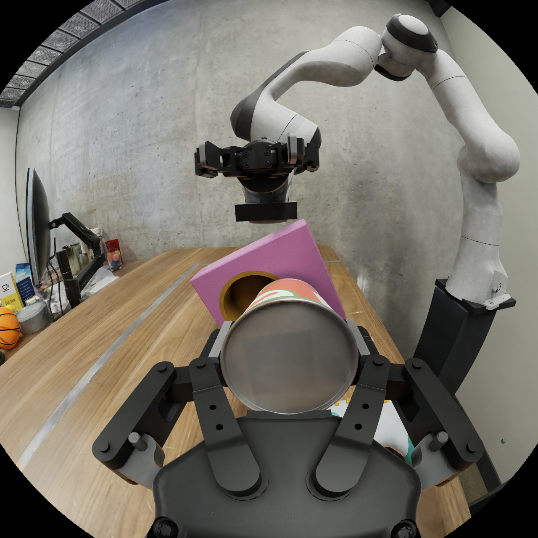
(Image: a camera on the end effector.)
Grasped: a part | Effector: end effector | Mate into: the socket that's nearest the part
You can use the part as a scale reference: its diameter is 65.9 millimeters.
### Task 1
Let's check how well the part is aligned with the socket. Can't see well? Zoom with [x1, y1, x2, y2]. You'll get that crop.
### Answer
[130, 260, 400, 530]
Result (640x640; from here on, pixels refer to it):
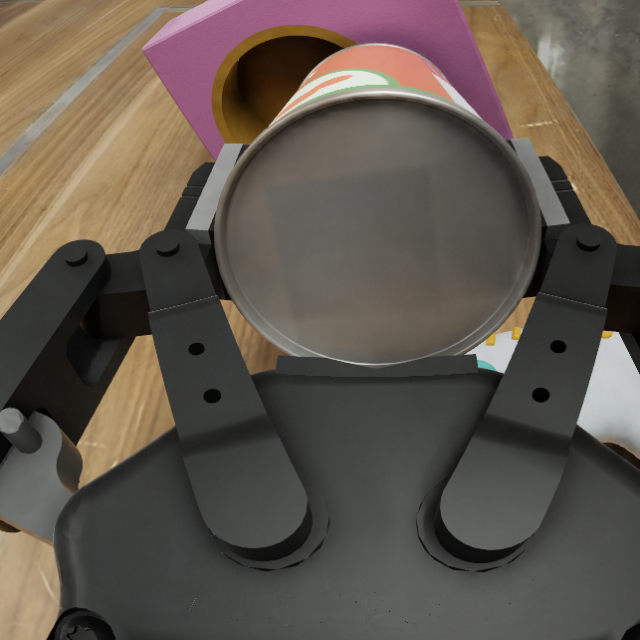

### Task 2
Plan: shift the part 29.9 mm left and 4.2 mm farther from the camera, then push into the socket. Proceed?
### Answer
Not yet. Tilt the part's tail end 2° right and 17° farther from the camera, pivoting on its leading end. Then make that move, and slide it straight in.

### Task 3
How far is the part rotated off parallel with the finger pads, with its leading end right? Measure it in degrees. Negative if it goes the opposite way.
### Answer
0
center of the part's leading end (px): (375, 128)
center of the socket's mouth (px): (301, 111)
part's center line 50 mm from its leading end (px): (376, 171)
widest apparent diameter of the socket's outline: 162 px
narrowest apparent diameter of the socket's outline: 139 px
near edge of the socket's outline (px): (306, 35)
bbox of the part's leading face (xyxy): [289, 42, 461, 208]
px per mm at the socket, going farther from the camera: 2.1
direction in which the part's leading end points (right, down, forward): [0.08, -0.04, 1.00]
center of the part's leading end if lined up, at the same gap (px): (296, 130)
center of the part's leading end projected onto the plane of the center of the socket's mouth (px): (375, 110)
